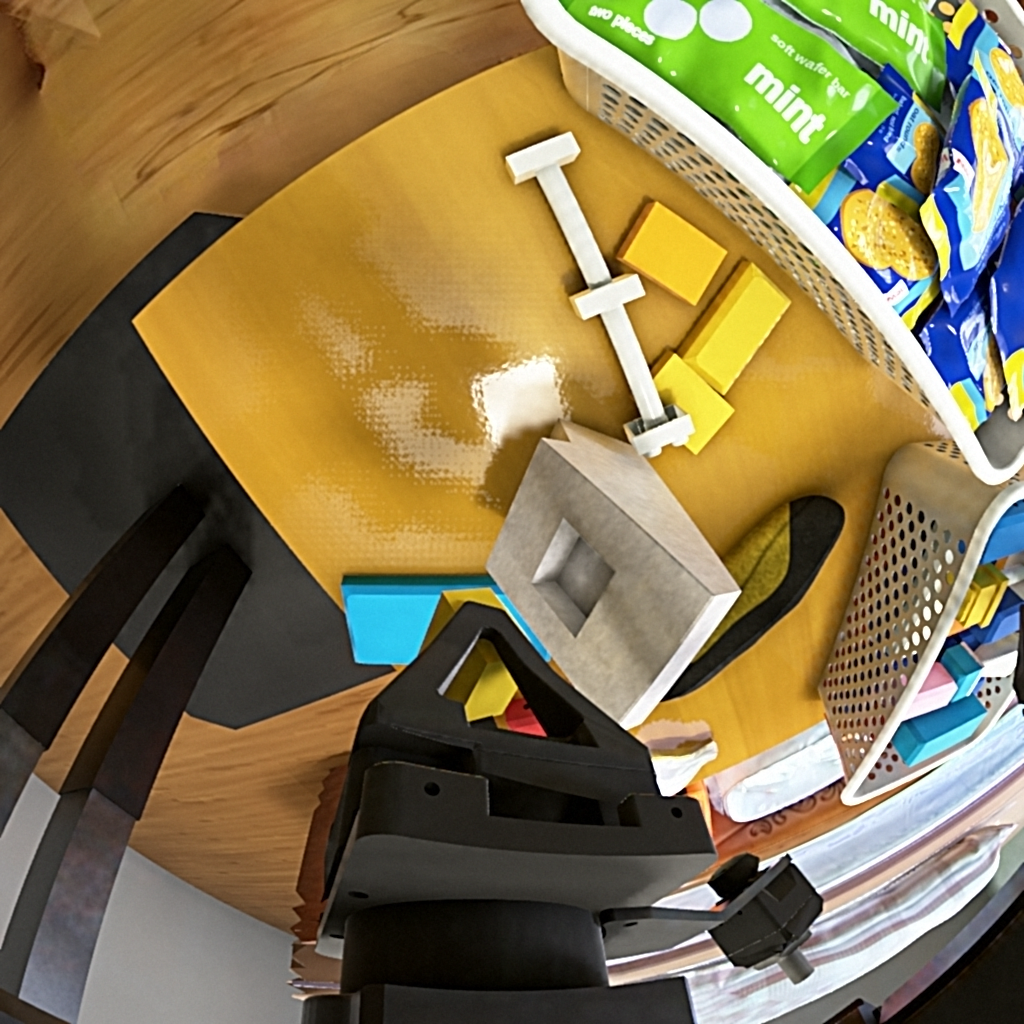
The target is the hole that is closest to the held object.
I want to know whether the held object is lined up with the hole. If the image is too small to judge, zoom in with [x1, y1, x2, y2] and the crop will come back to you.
[370, 370, 720, 720]
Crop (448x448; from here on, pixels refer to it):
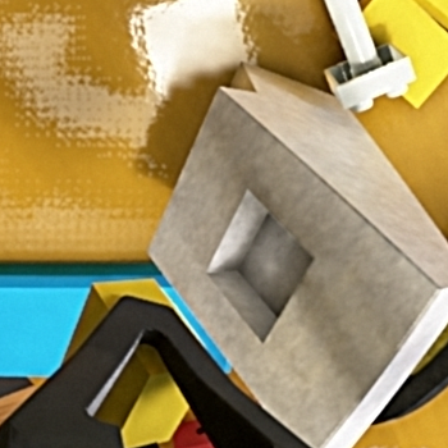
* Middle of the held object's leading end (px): [174, 358]
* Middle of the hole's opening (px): [255, 266]
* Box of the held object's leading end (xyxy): [136, 290, 219, 425]
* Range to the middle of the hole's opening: 20.9 cm
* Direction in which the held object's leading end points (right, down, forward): [0.79, 0.02, 0.61]
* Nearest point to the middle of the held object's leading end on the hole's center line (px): [167, 272]
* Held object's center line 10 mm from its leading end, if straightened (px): [144, 363]
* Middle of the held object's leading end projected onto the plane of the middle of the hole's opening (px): [261, 343]
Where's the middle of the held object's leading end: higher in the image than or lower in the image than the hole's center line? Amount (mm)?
24.3 mm lower
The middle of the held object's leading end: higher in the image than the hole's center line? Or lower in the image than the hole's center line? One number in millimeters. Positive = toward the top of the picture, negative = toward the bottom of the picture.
-24.3
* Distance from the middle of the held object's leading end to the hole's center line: 24.4 mm
